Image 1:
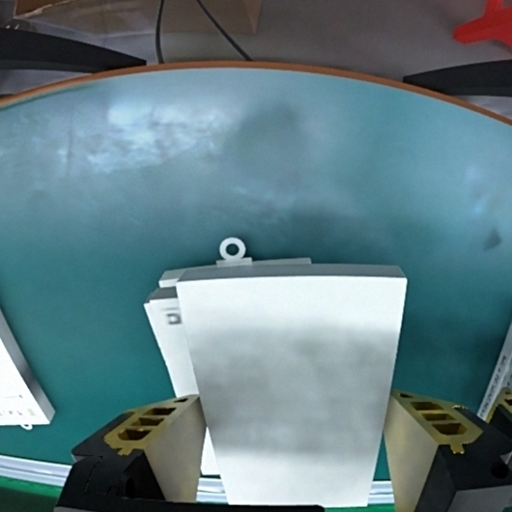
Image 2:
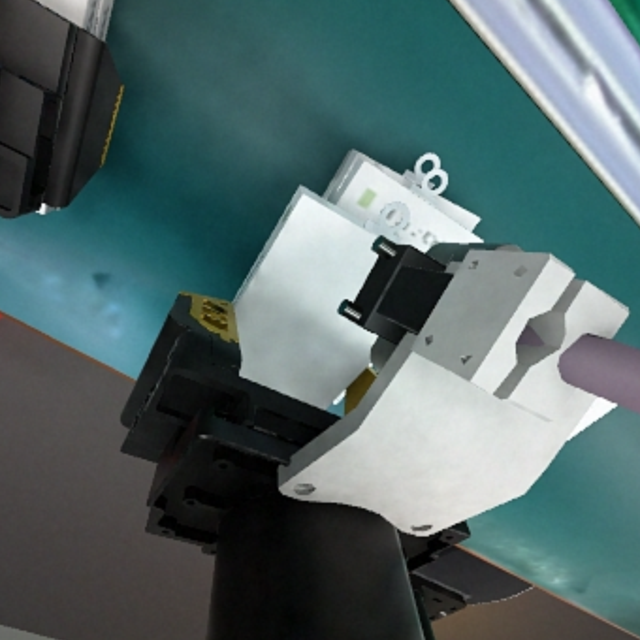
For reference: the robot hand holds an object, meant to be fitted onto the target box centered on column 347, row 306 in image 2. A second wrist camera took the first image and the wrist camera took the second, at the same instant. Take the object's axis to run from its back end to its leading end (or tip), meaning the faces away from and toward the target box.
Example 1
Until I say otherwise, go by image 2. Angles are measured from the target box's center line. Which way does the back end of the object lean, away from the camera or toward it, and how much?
Away from the camera, 5 degrees.

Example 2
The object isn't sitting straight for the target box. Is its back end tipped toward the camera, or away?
Away

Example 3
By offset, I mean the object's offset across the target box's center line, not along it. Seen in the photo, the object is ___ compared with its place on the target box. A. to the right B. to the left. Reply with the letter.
B
